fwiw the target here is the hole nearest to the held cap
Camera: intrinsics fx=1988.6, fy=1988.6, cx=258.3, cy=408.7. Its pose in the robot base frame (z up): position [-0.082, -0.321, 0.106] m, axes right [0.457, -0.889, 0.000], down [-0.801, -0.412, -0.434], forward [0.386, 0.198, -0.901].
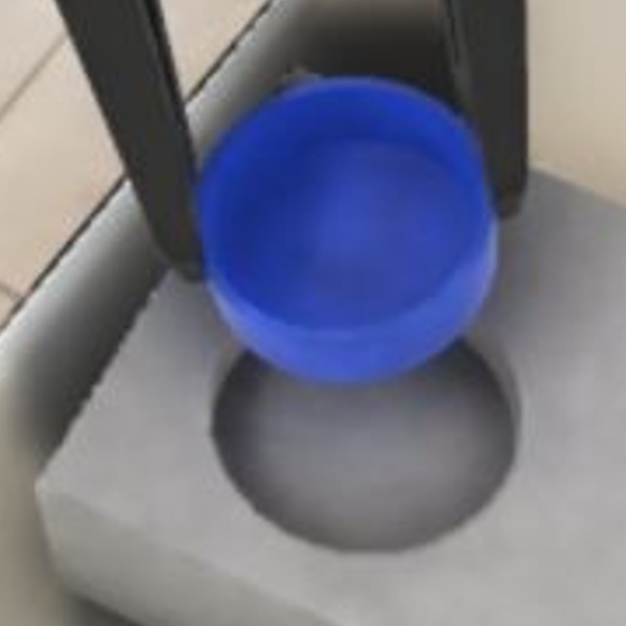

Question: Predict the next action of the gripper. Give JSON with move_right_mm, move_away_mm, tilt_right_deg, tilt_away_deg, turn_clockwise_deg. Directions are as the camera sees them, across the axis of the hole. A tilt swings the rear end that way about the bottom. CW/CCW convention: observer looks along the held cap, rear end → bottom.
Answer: {"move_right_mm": 2.7, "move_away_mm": -12.9, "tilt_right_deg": 9, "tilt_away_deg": 2, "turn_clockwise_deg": 0}
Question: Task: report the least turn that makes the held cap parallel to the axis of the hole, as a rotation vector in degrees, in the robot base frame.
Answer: [7, 5, 0]
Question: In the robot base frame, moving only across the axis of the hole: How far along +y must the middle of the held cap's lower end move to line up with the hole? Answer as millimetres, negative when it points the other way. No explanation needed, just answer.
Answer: -7.1
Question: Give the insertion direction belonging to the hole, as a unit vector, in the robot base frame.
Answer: [0.00, 0.00, -1.00]
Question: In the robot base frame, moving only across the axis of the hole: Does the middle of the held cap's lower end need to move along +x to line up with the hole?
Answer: No
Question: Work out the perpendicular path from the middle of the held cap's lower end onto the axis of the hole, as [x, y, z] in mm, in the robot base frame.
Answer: [-11.1, -7.1, 0.0]
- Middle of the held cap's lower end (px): (353, 259)
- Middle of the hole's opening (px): (365, 407)
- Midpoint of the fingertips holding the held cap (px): (349, 242)
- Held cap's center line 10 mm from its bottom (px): (342, 210)
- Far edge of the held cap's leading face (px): (365, 137)
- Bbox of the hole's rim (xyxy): [209, 272, 521, 553]
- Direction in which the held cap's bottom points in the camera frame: [0.15, 0.41, 0.90]
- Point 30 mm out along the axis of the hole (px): (381, 261)
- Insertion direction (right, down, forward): [0.00, 0.43, 0.90]
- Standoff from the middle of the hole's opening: 7.7 mm
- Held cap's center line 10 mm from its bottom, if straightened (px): (357, 208)
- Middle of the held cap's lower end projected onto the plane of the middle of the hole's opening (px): (350, 295)
